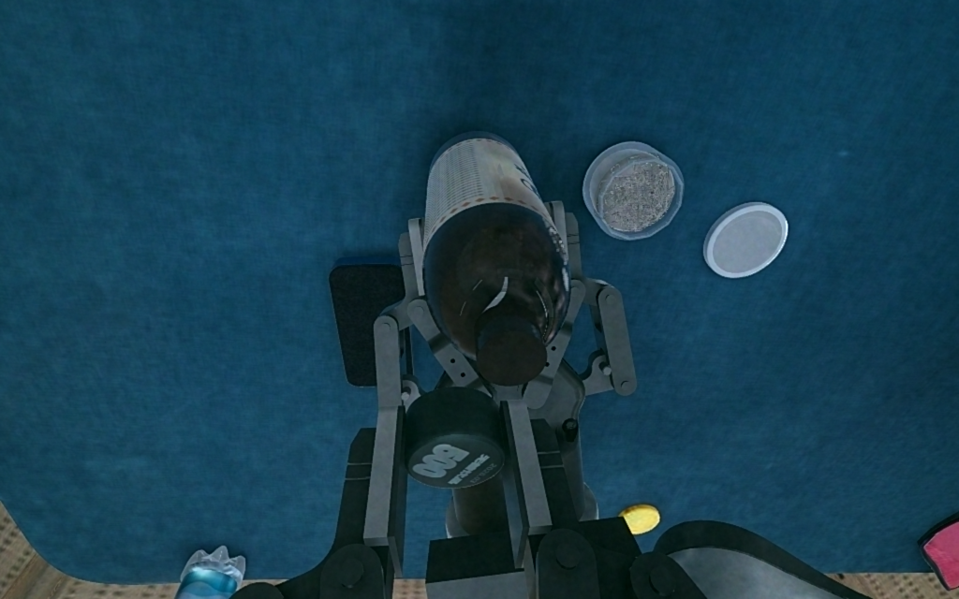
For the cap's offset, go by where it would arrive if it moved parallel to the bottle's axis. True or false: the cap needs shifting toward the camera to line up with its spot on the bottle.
True
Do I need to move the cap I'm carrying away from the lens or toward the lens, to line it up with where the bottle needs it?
I need to move it toward the lens.
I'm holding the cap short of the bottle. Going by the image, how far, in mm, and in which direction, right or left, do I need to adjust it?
20.5 mm, right
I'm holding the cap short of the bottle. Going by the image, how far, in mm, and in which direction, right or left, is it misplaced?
20.5 mm, left
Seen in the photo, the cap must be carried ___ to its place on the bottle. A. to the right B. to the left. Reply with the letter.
A
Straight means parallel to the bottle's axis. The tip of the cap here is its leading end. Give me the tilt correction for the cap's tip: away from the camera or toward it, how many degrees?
Away from the camera, 8°
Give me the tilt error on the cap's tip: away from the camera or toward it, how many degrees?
Toward the camera, 8°
